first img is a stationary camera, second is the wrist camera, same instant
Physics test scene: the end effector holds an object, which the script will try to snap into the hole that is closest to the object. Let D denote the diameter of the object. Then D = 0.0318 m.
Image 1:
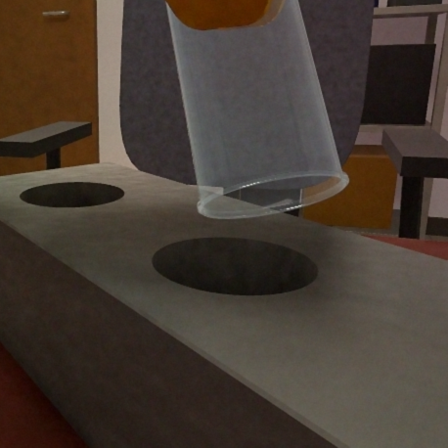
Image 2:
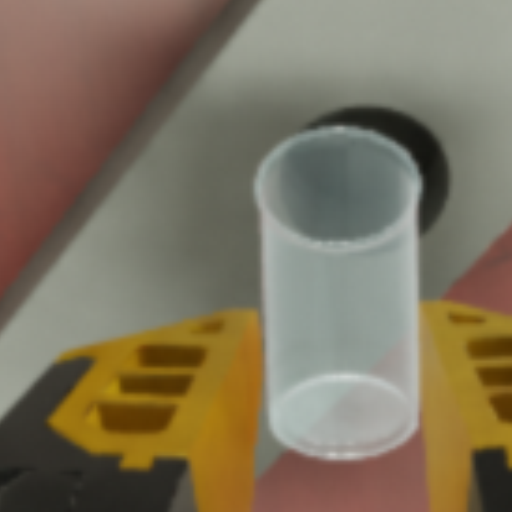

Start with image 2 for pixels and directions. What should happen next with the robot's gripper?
Tilt the object's back end 15° closer to the camera, pivoting on its leading end. Shift the object 5.3 mm right and 6.7 mm farther from the camera. Then slide it straight in.
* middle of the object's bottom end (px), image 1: [270, 196]
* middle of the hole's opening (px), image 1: [232, 262]
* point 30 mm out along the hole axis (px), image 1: [238, 127]
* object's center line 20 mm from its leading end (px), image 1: [251, 106]
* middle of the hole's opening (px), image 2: [364, 183]
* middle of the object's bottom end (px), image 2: [338, 187]
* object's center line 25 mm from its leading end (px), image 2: [340, 282]
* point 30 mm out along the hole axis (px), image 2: [367, 258]
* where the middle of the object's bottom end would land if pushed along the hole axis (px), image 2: [338, 155]
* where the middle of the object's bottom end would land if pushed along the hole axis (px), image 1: [265, 257]

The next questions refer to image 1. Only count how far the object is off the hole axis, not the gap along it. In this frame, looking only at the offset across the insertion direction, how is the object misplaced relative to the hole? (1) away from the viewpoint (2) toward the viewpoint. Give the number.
1

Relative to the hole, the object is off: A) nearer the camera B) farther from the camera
B
